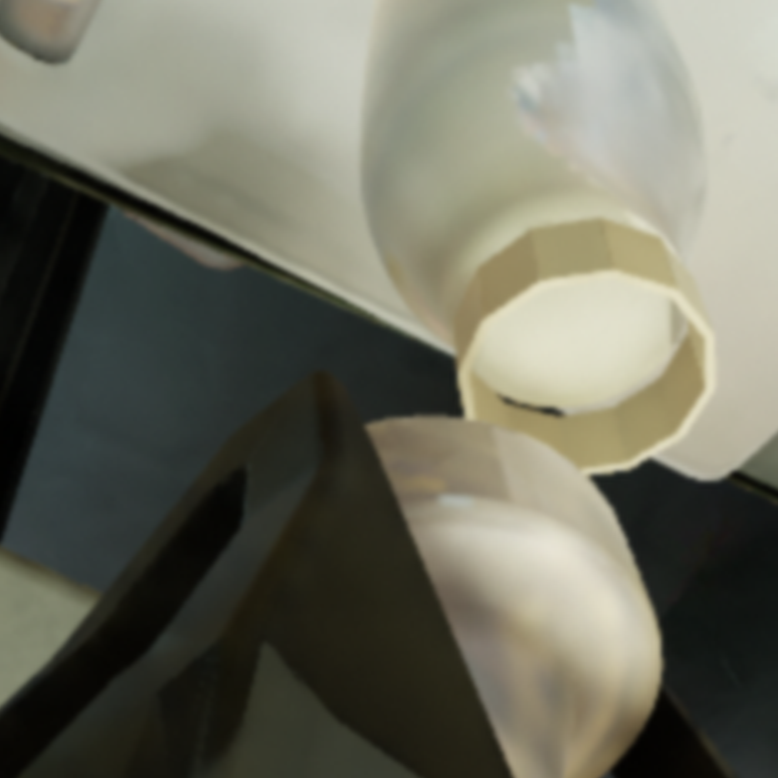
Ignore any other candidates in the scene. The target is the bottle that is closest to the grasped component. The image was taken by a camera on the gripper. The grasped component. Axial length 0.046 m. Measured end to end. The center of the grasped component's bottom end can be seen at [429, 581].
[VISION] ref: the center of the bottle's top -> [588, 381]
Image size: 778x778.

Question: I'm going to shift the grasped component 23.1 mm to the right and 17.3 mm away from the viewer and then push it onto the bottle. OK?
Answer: Not yet. Swing the grasped component's tail end 3.1° to the left and 9.3° away from the viewer, pivoting on its leading end. Then make that move, and push it straight on.
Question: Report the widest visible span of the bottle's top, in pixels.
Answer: 256
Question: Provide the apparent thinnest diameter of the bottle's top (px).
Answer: 200
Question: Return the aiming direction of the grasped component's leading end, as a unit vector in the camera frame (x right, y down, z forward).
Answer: [-0.09, -0.52, 0.85]
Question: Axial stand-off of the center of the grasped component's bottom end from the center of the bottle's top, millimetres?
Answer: 51.9 mm
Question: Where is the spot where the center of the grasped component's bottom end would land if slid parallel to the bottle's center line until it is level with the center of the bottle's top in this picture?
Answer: [417, 308]
